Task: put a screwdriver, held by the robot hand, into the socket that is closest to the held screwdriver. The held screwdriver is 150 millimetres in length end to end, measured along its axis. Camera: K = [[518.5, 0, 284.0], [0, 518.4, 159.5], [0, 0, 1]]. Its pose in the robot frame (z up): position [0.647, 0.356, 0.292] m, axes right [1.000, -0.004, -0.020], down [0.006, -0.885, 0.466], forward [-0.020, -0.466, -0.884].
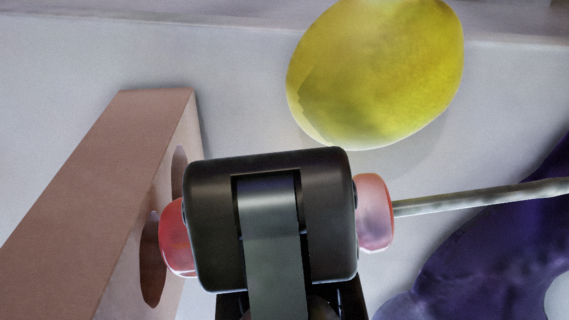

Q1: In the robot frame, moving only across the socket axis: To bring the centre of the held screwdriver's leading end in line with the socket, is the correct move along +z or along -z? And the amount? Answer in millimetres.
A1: +z, 5 mm

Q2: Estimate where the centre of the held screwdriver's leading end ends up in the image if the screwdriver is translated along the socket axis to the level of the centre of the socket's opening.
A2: (155, 240)

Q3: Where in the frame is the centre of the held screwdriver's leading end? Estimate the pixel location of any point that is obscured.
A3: (162, 240)

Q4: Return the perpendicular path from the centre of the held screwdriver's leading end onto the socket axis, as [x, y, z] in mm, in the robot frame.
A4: [0.2, -4.4, 4.9]

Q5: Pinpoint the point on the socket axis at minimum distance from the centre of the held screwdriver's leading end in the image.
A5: (161, 258)

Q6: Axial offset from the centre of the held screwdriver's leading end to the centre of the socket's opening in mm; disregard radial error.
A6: 3 mm

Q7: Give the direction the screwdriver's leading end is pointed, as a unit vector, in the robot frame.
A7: [-0.99, -0.13, 0.06]

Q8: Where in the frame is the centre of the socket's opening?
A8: (154, 259)

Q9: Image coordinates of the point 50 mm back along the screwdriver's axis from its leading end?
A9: (300, 221)
